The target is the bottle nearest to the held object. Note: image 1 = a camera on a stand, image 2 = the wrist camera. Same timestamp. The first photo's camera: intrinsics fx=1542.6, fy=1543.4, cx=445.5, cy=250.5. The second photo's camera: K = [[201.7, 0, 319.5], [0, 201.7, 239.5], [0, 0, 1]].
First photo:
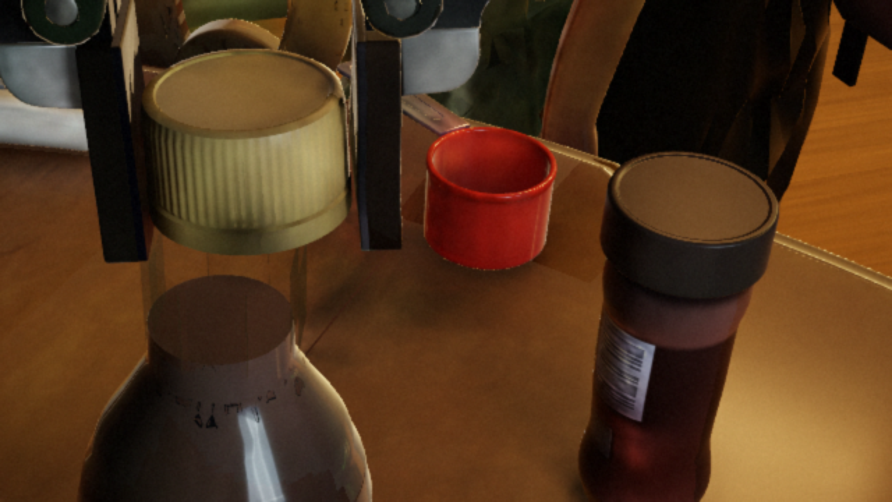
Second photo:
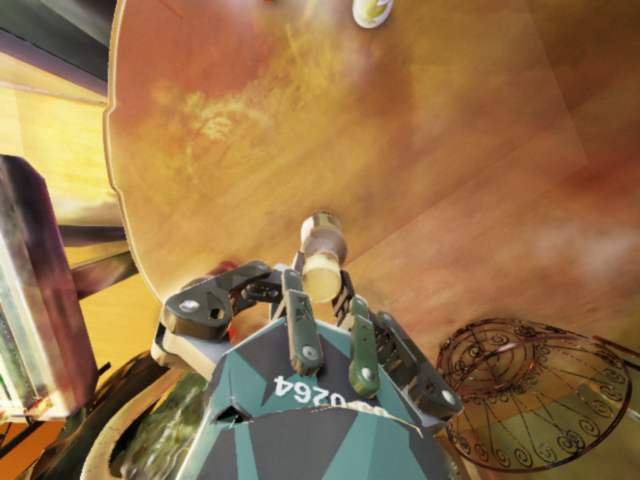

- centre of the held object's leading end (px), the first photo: (251, 201)
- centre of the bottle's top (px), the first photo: (224, 249)
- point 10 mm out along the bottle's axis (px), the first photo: (222, 199)
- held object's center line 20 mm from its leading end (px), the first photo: (243, 91)
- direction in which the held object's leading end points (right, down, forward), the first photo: [-0.01, 0.85, 0.53]
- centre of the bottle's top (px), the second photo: (325, 269)
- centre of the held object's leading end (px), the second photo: (320, 272)
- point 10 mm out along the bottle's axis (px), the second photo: (325, 273)
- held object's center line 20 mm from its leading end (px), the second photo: (320, 285)
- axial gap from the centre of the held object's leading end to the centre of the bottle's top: 8 mm
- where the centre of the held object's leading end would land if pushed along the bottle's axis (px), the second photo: (320, 268)
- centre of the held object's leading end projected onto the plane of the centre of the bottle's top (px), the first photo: (251, 242)
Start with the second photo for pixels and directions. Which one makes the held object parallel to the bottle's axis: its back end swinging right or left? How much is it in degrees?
left, 1 deg
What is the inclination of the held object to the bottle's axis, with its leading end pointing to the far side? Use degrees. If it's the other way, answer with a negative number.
-5
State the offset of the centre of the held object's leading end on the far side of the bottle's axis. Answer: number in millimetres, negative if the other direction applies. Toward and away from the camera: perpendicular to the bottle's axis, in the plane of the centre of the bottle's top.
0
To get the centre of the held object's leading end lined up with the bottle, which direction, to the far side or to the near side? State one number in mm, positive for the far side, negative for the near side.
0
